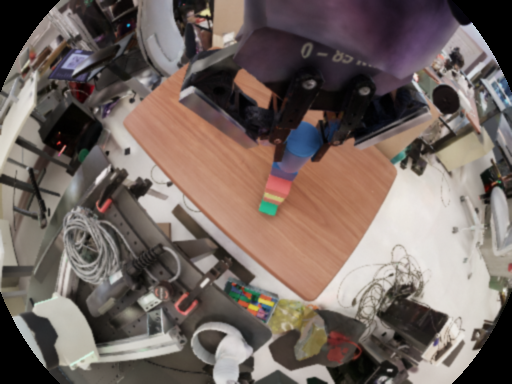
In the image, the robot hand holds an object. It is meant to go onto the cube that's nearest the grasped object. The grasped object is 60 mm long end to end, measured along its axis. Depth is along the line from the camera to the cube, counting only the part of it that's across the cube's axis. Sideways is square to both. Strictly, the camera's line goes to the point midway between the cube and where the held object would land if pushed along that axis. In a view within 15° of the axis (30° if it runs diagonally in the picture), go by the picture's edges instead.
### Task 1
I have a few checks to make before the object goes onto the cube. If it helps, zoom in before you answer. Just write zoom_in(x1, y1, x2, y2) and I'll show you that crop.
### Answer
zoom_in(240, 100, 340, 200)
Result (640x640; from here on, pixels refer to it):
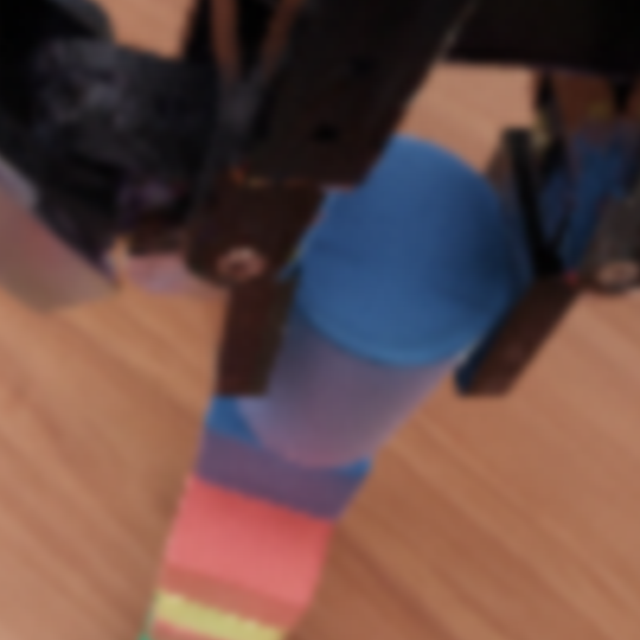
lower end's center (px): (322, 379)
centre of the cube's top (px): (309, 375)
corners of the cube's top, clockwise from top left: (249, 278), (410, 329), (370, 479), (201, 425)
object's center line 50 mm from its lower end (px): (383, 277)
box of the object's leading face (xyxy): [232, 294, 409, 468]
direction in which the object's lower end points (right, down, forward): [0.02, 0.09, 1.00]
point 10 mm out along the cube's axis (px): (318, 352)
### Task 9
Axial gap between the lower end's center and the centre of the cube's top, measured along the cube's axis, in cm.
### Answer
Unclear from this far: roughly 0 to 1.4 cm. A closer look would help.
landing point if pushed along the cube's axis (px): (314, 396)
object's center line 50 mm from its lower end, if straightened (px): (384, 232)
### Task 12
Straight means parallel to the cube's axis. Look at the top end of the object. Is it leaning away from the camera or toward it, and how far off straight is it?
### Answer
Toward the camera, 6.9 degrees
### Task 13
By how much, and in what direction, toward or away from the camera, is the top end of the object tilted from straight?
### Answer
6.9° toward the camera
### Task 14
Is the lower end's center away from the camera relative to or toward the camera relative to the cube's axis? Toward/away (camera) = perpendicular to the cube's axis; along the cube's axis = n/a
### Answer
toward
